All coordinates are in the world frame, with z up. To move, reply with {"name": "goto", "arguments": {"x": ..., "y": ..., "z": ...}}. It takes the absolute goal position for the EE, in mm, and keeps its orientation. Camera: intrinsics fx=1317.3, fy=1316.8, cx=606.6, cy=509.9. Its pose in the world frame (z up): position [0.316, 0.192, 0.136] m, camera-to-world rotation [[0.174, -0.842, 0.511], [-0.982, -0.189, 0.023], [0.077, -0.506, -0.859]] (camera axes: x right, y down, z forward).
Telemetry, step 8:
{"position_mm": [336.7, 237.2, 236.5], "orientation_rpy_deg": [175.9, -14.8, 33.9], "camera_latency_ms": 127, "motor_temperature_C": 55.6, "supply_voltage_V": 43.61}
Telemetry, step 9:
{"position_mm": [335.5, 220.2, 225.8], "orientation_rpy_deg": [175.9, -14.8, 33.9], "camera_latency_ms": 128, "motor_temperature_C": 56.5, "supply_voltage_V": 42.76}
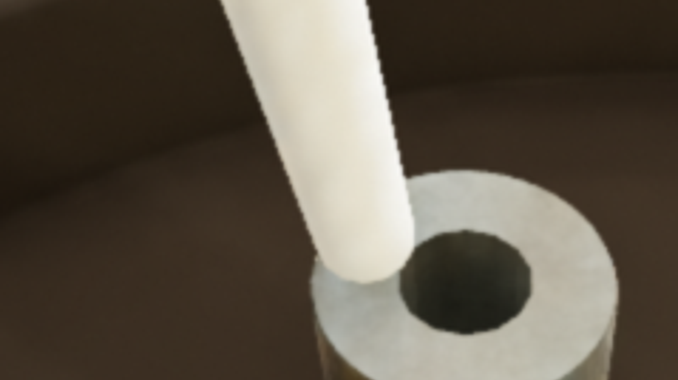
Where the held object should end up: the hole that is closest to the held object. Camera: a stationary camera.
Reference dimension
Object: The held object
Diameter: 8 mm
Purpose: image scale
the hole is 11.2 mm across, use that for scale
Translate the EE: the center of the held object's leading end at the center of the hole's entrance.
{"name": "goto", "arguments": {"x": 335.6, "y": 212.0, "z": 222.6}}
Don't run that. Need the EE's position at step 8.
[336.7, 237.2, 236.5]
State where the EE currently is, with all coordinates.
[335.5, 220.2, 225.8]
